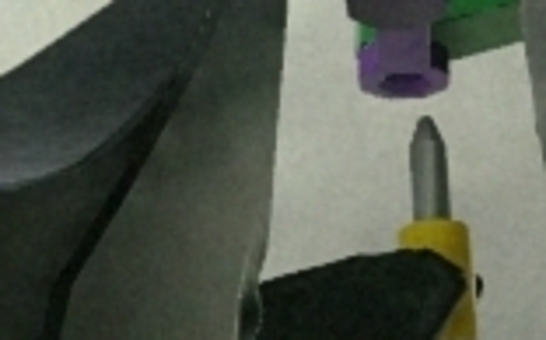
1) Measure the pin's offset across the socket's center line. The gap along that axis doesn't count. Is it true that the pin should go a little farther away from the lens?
No
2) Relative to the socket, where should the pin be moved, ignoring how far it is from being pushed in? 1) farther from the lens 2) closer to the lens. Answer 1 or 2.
2
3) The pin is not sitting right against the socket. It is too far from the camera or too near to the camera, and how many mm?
Too far from the camera, by 6.0 mm.
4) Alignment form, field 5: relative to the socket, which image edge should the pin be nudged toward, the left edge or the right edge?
Left edge
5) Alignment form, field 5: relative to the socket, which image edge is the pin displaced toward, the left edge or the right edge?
Right edge
